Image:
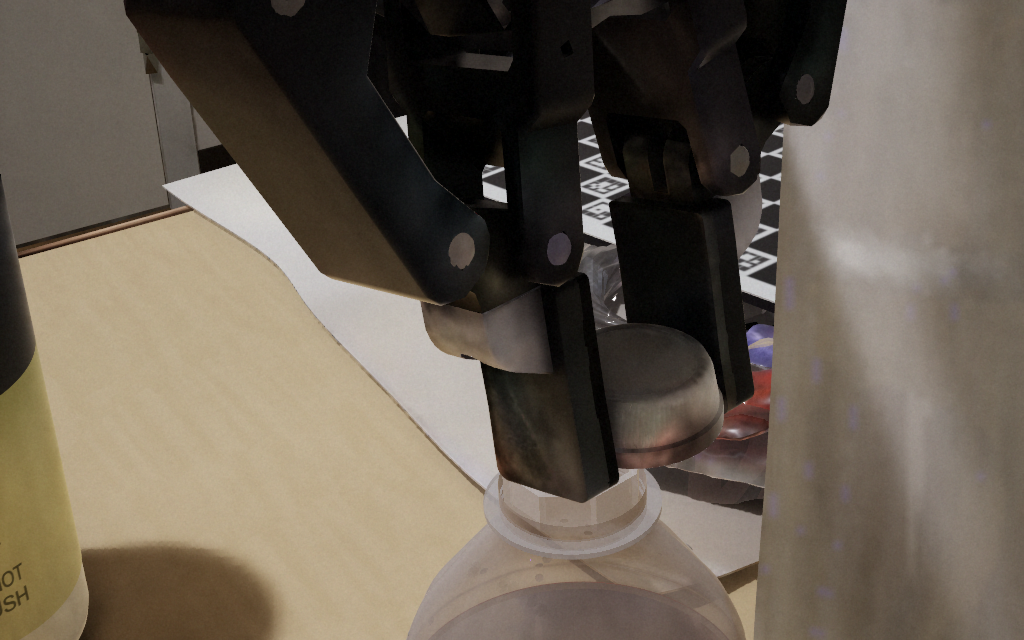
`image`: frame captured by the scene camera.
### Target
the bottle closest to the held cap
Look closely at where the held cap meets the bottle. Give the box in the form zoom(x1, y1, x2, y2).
zoom(380, 150, 870, 640)
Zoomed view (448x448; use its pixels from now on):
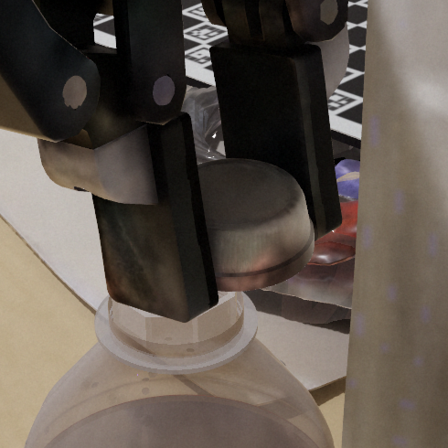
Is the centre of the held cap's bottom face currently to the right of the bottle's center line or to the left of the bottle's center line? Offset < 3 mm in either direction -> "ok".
Right
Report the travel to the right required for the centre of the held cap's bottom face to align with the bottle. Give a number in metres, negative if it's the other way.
-0.0110
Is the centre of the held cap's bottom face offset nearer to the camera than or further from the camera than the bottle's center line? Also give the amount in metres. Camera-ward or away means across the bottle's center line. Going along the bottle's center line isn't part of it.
Nearer, 0.0017 m
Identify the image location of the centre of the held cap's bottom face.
(233, 245)
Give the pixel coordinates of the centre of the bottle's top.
(174, 280)
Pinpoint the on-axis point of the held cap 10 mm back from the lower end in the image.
(232, 198)
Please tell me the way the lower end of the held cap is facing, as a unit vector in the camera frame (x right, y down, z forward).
[0.06, 0.87, 0.50]
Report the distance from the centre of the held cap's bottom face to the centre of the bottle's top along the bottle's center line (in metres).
0.0087 m
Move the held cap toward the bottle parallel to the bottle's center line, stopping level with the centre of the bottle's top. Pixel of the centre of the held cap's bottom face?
(234, 284)
